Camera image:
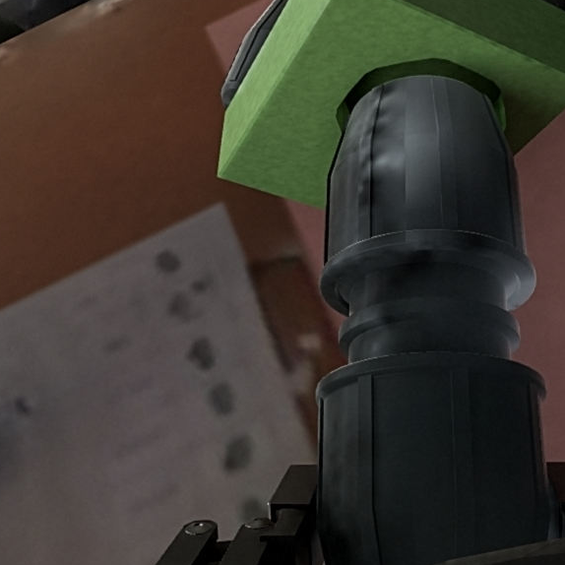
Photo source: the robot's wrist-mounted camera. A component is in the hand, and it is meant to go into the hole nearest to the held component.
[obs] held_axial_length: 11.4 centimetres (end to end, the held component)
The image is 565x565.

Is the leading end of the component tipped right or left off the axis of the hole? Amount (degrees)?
0°

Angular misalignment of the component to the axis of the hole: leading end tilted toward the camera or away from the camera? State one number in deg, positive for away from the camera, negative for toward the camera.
-5

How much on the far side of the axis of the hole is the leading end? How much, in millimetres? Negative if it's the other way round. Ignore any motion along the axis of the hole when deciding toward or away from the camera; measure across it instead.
-4

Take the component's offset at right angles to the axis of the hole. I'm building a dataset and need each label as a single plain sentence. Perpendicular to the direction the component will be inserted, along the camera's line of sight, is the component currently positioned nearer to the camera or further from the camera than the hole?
It is positioned nearer to the camera.

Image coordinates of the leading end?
[421, 118]

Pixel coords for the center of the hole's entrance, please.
[421, 121]

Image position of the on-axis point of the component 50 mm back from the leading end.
[428, 308]

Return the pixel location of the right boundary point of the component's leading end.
[493, 115]

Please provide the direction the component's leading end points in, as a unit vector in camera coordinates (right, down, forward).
[-0.01, -0.90, 0.43]

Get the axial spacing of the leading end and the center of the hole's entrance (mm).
3 mm

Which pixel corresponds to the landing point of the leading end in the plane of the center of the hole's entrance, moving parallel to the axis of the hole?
[421, 109]

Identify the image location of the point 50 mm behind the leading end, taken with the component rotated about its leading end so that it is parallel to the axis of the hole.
[429, 299]

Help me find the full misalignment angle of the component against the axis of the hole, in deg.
5°
